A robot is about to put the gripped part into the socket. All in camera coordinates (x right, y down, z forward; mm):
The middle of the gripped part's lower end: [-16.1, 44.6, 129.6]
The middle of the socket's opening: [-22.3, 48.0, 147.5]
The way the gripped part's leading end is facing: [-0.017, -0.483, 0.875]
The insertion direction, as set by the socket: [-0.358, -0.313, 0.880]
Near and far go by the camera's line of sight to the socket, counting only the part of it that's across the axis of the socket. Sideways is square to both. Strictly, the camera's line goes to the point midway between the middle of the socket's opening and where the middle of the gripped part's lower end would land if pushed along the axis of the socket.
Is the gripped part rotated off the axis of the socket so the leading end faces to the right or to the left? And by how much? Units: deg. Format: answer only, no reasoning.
22° right

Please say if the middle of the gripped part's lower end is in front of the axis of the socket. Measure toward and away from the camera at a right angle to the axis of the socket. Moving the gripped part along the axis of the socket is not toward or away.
Yes

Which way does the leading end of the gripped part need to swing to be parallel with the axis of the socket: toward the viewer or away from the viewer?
Away
